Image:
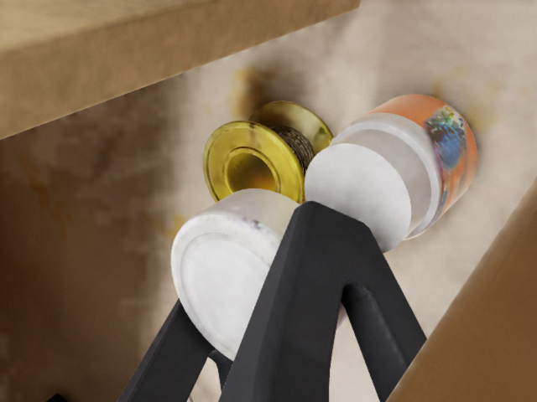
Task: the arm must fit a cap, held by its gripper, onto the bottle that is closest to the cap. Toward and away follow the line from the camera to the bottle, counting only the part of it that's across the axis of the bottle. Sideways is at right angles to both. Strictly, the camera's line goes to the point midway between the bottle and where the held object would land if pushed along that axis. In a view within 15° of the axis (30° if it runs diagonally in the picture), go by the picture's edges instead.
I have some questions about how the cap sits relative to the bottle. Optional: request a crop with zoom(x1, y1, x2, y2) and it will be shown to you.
zoom(150, 40, 440, 330)
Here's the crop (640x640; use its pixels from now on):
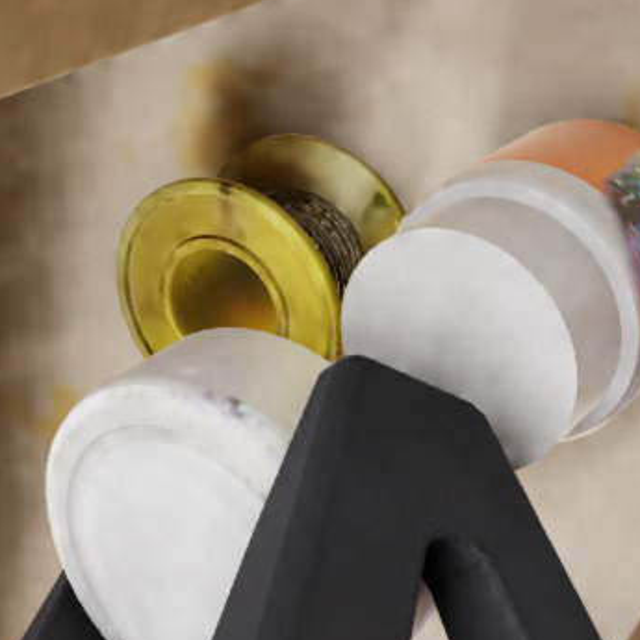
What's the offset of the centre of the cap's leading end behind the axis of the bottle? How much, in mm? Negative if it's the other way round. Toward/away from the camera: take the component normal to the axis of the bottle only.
8.5
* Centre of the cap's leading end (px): (279, 499)
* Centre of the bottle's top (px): (453, 355)
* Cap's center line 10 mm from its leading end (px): (211, 558)
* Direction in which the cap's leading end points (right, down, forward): [0.55, -0.39, 0.73]
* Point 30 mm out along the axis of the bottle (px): (278, 506)
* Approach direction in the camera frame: [0.55, -0.39, 0.74]
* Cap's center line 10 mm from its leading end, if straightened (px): (212, 557)
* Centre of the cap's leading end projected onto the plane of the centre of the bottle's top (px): (397, 399)
